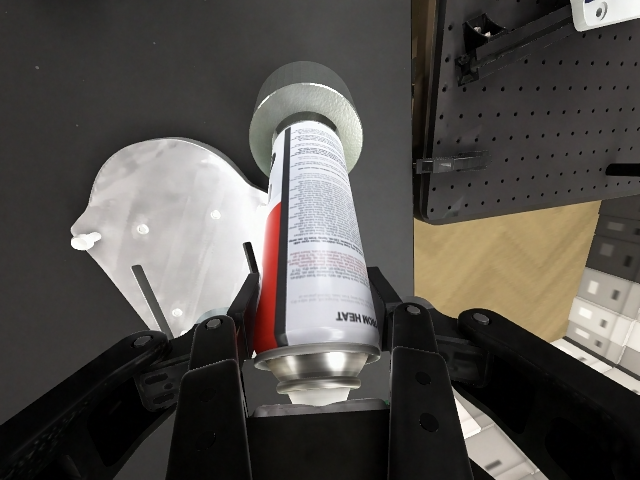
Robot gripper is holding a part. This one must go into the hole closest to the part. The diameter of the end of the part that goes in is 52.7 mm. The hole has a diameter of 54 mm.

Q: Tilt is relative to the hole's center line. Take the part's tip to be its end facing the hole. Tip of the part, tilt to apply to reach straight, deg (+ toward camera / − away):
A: -3°

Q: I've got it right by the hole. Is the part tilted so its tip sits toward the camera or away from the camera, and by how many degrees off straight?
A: Tip toward the camera, 3°
